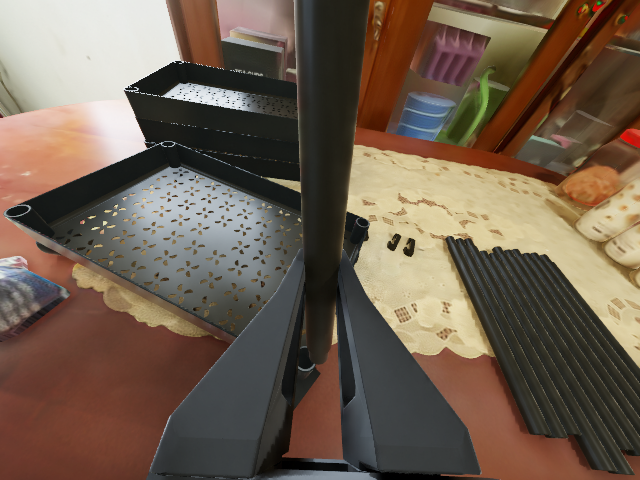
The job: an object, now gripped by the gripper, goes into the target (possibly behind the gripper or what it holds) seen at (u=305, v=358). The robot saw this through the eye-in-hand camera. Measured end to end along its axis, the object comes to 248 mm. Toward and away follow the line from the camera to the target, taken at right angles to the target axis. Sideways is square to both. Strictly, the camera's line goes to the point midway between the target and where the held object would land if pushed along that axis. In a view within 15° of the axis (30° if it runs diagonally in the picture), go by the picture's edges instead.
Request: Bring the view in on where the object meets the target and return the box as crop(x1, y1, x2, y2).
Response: crop(250, 300, 350, 400)
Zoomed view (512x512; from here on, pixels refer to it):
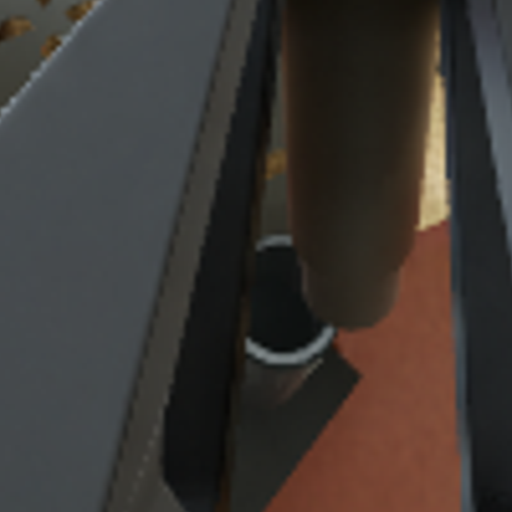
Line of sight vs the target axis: 15 degrees
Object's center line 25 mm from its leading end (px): [354, 187]
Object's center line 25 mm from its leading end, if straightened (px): [384, 222]
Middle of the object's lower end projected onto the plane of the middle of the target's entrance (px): [336, 307]
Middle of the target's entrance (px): [284, 297]
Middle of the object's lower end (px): [351, 280]
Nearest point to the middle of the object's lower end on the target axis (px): [295, 270]
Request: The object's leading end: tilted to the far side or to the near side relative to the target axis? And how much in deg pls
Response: Near side, 5 degrees
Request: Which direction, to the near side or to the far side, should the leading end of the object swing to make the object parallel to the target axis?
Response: Far side
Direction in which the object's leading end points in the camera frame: [-0.02, 0.78, 0.63]
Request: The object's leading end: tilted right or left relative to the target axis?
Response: Right
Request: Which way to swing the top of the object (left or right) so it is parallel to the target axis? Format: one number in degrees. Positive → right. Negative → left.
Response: 12
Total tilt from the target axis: 12 degrees
